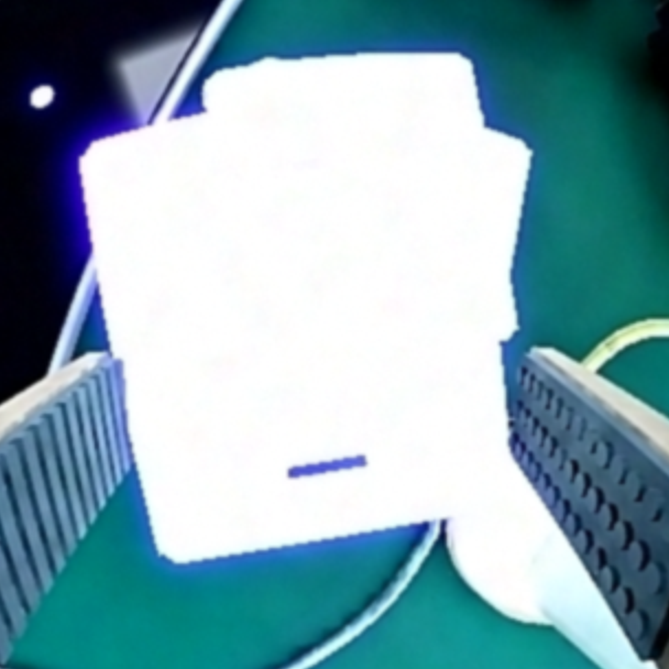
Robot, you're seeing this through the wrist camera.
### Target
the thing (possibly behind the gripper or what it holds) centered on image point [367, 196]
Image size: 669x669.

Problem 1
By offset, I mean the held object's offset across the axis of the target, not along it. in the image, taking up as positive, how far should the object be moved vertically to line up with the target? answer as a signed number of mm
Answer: +31 mm
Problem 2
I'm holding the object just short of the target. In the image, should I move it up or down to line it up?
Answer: up
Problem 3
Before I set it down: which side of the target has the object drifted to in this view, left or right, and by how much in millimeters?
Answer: Left, 17 millimeters
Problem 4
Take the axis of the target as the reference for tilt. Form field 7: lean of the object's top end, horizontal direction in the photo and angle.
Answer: Left, 3°
